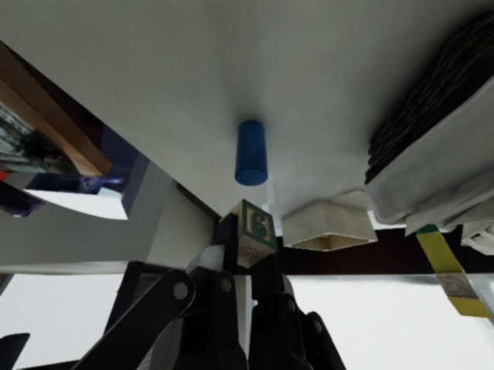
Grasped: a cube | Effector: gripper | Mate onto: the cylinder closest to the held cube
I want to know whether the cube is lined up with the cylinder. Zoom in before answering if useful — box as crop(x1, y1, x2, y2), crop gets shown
crop(160, 150, 320, 310)
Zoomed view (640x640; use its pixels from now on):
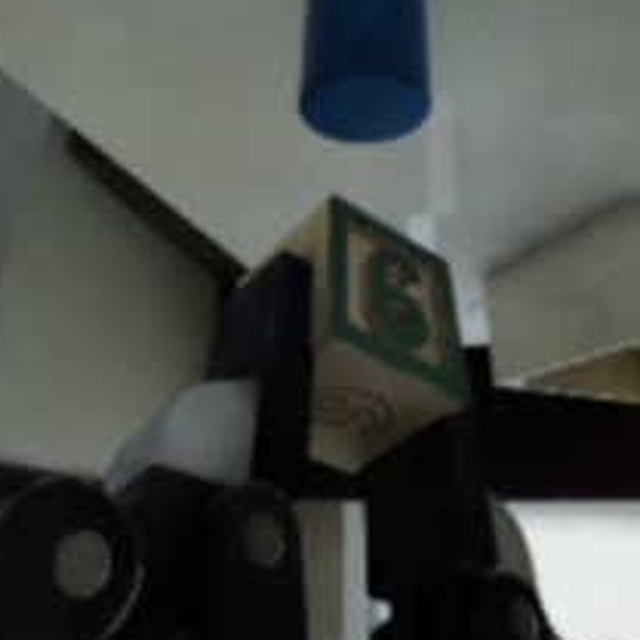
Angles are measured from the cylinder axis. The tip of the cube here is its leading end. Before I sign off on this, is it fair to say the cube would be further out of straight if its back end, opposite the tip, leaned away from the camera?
No
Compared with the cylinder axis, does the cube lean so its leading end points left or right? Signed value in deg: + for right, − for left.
-1
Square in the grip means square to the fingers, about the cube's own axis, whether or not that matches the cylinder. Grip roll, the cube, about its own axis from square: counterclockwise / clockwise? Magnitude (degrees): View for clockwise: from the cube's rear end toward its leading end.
1 deg clockwise
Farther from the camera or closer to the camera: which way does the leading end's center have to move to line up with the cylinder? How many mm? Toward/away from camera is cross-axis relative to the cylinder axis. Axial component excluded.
5 mm closer
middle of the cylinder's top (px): [364, 112]
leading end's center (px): [342, 270]
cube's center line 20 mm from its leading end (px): [342, 358]
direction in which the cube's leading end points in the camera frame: [-0.01, -0.61, 0.79]
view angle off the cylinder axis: 56 deg
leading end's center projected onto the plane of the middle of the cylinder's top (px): [344, 126]
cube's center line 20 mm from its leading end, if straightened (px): [340, 375]
